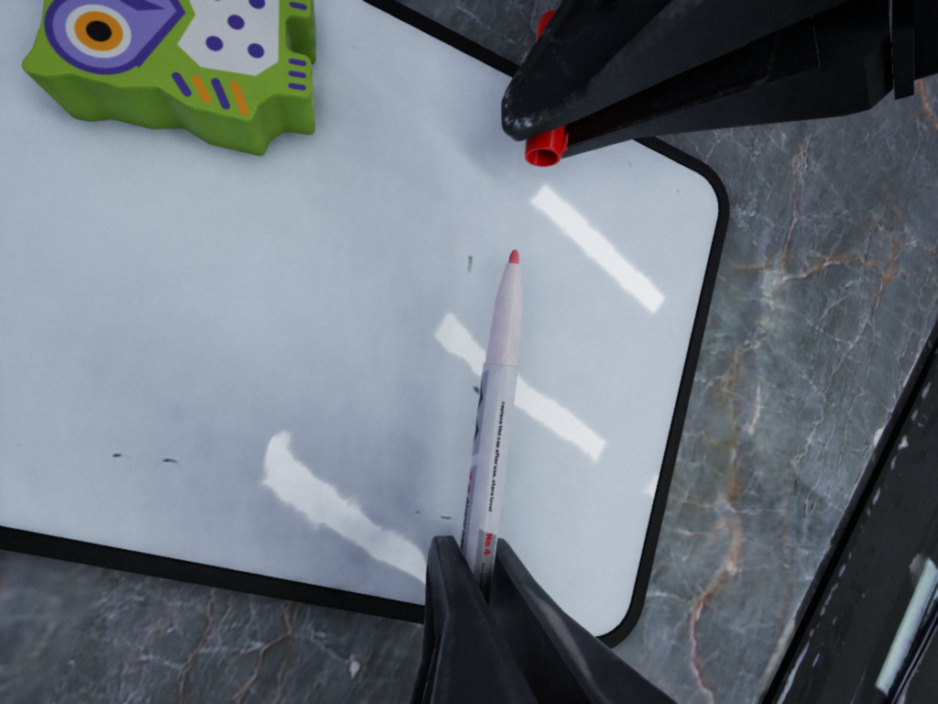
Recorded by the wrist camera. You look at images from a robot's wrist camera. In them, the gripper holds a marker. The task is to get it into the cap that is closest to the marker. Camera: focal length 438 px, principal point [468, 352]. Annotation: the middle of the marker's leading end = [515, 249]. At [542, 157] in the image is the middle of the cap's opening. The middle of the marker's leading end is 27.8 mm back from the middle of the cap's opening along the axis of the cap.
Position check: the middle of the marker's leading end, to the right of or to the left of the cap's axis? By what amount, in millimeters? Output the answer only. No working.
4.9 mm left
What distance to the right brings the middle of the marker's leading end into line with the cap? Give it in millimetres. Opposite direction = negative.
4.9
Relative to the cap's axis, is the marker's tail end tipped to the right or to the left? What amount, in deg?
1° left
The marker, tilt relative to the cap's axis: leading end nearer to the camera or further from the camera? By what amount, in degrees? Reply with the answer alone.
4° nearer
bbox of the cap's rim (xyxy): [527, 149, 558, 165]
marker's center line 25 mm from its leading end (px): [504, 337]
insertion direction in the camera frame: [0.12, -0.99, 0.08]
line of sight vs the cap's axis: 61°
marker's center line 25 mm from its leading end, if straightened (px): [505, 336]
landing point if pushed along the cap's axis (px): [525, 156]
